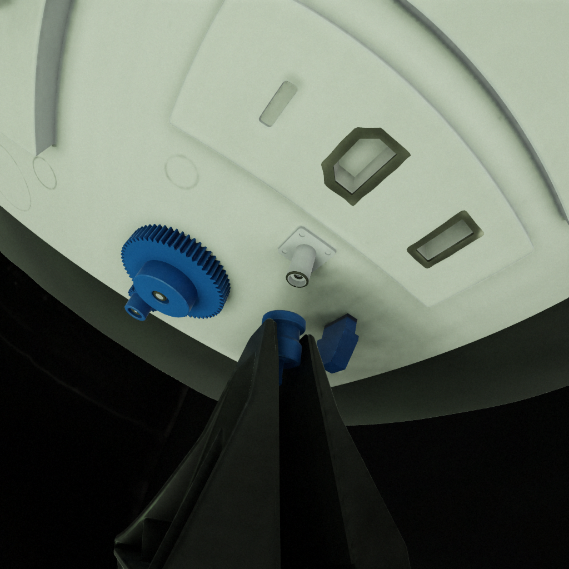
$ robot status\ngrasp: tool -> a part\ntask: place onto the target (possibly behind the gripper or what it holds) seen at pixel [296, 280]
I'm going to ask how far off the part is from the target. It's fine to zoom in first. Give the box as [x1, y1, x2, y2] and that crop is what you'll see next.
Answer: [210, 220, 360, 370]
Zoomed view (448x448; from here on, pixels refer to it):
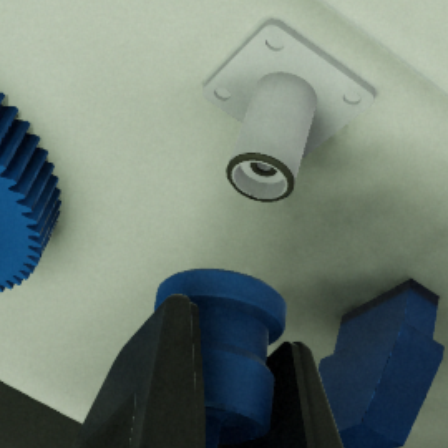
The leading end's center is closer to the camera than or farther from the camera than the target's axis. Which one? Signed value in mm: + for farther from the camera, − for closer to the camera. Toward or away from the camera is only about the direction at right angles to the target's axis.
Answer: 3.8
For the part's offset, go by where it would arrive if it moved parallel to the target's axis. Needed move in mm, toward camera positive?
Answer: 3.8 mm
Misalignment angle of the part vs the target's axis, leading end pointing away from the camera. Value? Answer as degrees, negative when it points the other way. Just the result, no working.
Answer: -5
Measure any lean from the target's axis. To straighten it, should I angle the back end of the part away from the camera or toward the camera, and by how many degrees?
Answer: Toward the camera, 5 degrees
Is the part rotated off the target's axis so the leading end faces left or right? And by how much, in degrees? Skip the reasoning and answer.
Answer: 9° left
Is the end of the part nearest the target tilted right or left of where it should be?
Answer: left
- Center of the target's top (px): (259, 180)
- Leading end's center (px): (222, 298)
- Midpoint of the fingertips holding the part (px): (217, 351)
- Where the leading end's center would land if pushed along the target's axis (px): (253, 199)
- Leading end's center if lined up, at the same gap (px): (227, 280)
